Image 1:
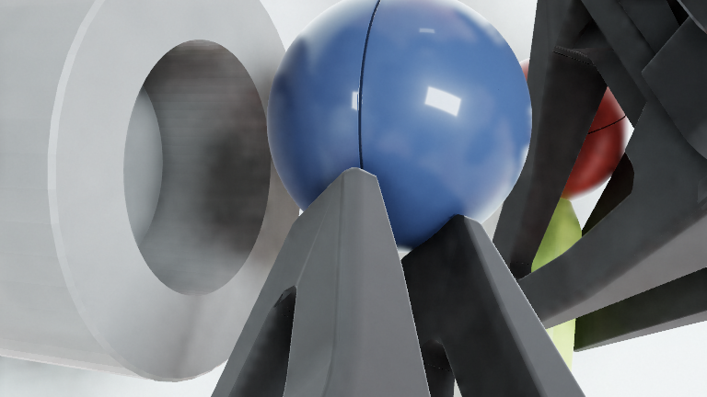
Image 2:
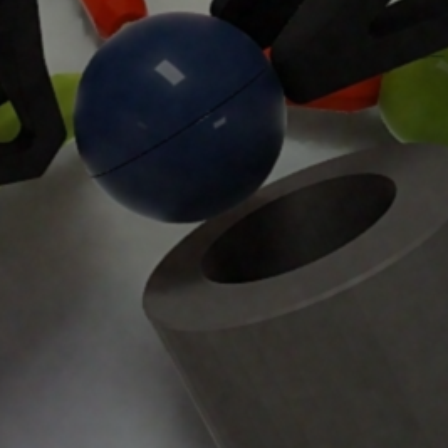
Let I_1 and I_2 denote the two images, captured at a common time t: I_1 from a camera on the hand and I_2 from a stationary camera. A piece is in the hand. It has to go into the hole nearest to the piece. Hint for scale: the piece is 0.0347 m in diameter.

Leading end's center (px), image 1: (277, 121)
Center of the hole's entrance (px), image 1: (207, 168)
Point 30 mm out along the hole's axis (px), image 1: (409, 175)
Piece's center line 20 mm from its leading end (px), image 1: (417, 121)
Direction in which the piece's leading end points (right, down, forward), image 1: [-0.95, -0.03, 0.30]
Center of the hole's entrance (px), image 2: (294, 225)
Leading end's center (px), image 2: (234, 205)
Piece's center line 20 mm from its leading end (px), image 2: (169, 104)
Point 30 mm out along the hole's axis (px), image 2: (215, 69)
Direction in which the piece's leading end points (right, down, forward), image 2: [0.55, 0.83, 0.07]
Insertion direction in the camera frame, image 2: [0.47, 0.87, 0.14]
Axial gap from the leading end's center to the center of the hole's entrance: 9 mm
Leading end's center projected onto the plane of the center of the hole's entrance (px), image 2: (257, 249)
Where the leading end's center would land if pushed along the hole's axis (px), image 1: (224, 121)

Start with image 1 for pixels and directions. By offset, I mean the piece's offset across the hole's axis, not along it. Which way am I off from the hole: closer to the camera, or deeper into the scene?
Deeper into the scene.

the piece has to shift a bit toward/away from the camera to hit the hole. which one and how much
toward, 4 mm

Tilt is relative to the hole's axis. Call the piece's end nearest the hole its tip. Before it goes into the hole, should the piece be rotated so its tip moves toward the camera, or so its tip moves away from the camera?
It should be rotated so its tip moves away from the camera.

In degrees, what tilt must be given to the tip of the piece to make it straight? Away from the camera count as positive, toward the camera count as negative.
+7°

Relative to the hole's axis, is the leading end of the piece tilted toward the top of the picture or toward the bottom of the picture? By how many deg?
1 deg down

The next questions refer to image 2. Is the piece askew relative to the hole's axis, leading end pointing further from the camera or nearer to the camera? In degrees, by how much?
3 deg nearer

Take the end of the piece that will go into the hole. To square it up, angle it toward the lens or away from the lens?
Away from the lens
